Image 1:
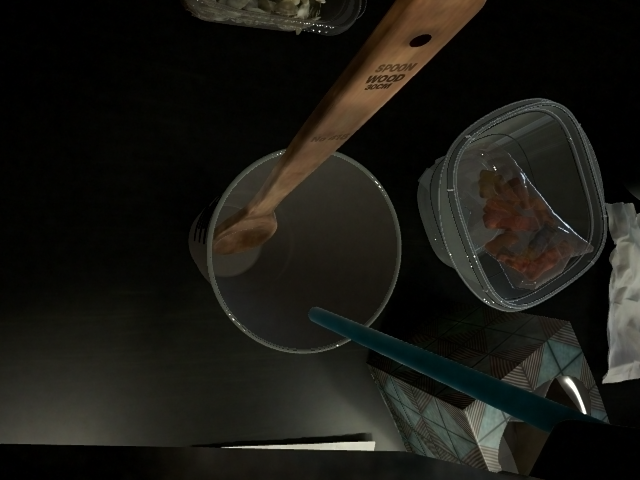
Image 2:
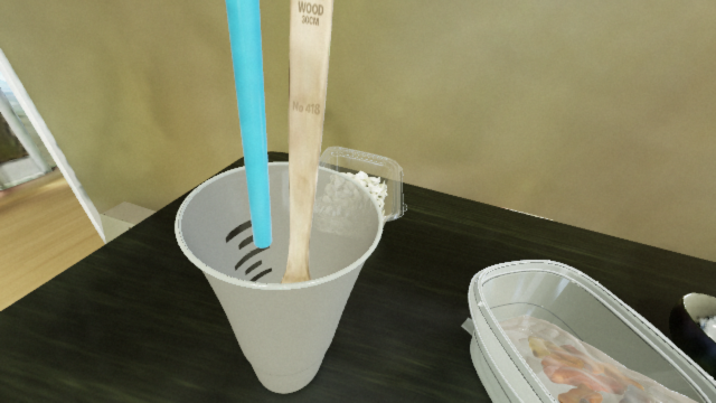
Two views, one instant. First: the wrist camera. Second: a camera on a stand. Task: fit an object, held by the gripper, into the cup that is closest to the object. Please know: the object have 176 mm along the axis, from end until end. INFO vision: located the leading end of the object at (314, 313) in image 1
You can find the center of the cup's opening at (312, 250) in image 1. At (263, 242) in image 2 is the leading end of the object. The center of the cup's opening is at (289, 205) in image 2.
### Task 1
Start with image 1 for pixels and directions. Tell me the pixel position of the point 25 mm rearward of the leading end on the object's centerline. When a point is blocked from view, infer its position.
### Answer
(338, 324)
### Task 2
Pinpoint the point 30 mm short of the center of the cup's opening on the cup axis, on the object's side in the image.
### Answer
(340, 254)
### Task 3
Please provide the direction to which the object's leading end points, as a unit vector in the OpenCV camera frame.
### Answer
[-0.41, -0.04, 0.91]
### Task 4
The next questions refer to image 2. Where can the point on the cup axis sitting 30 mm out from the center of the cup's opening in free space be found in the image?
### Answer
(289, 152)
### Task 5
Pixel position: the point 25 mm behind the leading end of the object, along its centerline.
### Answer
(259, 194)
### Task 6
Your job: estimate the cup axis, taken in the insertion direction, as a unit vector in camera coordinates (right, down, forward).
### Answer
[-0.16, 0.80, 0.57]
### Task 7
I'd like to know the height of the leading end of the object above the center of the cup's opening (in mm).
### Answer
1.8
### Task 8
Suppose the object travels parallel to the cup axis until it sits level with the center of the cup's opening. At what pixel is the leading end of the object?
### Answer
(263, 245)
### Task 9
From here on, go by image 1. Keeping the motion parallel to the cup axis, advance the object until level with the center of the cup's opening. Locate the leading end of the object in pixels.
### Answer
(313, 313)
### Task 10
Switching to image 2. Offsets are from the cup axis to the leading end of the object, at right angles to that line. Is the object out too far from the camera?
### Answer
No
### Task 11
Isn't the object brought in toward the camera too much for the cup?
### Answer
Yes
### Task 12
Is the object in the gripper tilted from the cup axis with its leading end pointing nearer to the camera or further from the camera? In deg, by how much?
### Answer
1 deg further
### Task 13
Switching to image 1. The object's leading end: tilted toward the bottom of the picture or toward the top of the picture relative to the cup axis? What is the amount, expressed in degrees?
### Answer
1 deg up
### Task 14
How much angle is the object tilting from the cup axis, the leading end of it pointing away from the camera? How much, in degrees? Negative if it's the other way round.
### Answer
-1
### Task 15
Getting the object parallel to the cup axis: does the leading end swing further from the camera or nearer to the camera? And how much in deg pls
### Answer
1 deg further
